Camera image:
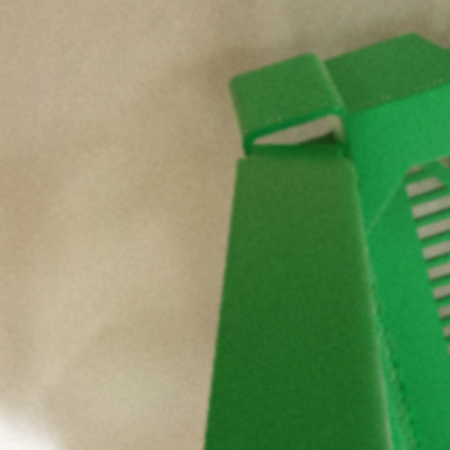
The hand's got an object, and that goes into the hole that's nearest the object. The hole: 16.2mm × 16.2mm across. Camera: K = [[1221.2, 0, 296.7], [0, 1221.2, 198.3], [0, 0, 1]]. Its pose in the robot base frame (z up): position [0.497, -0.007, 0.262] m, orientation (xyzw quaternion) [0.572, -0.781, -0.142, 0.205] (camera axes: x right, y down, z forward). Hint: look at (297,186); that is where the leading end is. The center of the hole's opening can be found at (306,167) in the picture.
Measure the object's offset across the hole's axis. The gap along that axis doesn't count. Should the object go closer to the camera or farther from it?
Closer
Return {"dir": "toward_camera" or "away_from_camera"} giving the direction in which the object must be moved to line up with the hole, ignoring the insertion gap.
{"dir": "toward_camera"}
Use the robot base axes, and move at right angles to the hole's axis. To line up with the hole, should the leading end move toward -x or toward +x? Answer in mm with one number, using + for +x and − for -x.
1.7
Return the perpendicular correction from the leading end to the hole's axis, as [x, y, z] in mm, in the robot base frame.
[1.7, -2.6, 0.0]
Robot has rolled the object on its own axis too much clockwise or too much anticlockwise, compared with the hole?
clockwise
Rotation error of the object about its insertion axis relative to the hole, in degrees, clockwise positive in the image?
+15
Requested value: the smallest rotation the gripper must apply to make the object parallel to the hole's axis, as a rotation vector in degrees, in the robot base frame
[7, -7, 0]
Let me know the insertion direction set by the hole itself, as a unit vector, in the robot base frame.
[0.00, 0.00, -1.00]
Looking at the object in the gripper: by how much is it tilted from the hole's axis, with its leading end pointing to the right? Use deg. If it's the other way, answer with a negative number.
7
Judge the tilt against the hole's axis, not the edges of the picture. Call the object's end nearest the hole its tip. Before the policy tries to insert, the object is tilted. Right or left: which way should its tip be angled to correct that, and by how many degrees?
Left, 7 degrees
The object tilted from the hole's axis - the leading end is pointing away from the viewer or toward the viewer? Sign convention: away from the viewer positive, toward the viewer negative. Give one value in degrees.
8
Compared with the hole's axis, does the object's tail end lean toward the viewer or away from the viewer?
toward
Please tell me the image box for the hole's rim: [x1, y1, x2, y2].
[249, 112, 362, 219]
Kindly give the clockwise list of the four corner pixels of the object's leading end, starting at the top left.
(250,144), (343,143), (342,227), (253,228)
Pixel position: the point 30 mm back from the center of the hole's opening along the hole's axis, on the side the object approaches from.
(339,253)
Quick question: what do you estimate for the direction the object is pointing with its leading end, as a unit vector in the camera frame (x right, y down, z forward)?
[0.00, -0.38, 0.92]
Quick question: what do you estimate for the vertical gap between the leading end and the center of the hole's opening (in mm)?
2.5 mm
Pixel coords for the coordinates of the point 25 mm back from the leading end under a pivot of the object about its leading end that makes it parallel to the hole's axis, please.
(323,259)
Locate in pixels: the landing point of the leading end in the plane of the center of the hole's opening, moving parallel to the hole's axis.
(295,179)
